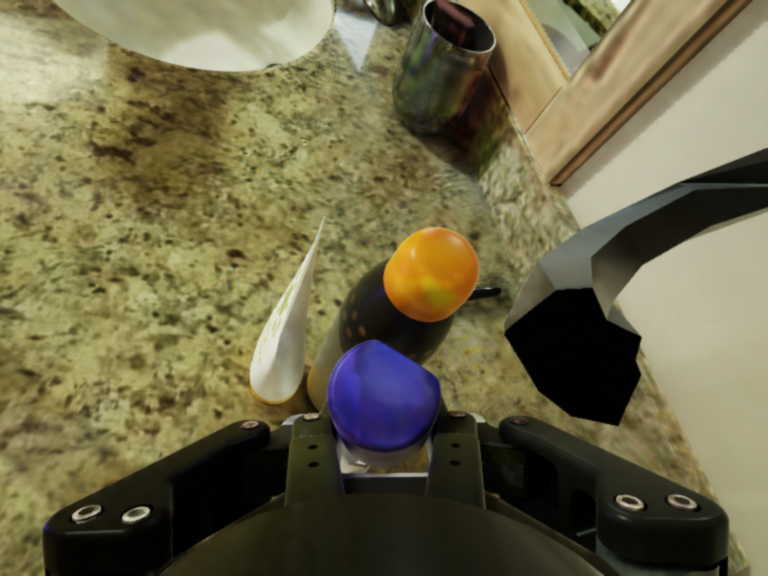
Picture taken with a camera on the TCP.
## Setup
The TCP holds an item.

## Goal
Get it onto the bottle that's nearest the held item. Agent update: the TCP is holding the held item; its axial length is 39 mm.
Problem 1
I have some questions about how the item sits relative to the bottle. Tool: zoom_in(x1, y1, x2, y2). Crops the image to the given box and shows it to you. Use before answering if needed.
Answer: zoom_in(320, 330, 520, 530)
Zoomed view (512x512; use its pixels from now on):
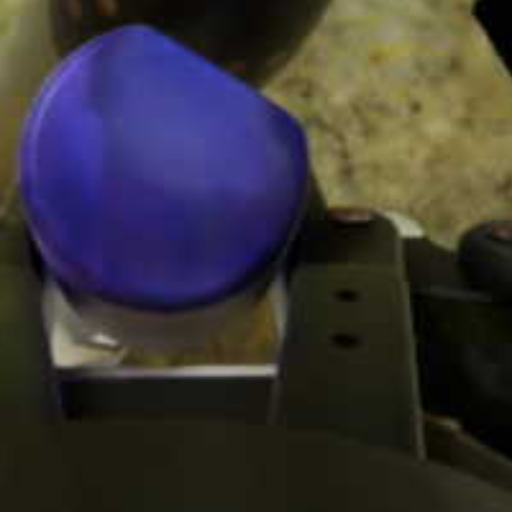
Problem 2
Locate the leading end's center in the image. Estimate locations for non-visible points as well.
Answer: (164, 222)
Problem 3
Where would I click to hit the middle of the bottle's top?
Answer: (102, 279)
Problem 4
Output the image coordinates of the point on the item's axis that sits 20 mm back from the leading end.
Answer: (164, 190)
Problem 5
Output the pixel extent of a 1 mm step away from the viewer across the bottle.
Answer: 5.7
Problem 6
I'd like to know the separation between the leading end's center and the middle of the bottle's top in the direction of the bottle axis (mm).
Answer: 34.3 mm
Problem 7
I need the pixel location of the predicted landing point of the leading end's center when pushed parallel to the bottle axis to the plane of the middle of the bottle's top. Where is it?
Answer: (102, 257)
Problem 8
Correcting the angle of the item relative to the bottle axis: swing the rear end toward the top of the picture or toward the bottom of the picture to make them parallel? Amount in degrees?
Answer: down, 9 degrees
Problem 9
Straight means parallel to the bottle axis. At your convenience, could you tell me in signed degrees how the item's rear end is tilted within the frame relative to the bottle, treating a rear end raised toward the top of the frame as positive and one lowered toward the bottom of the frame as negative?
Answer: +9°
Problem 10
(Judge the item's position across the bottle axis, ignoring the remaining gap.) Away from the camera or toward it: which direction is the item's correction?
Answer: Toward the camera.
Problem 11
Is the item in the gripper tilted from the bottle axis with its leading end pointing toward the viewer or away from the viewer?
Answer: away
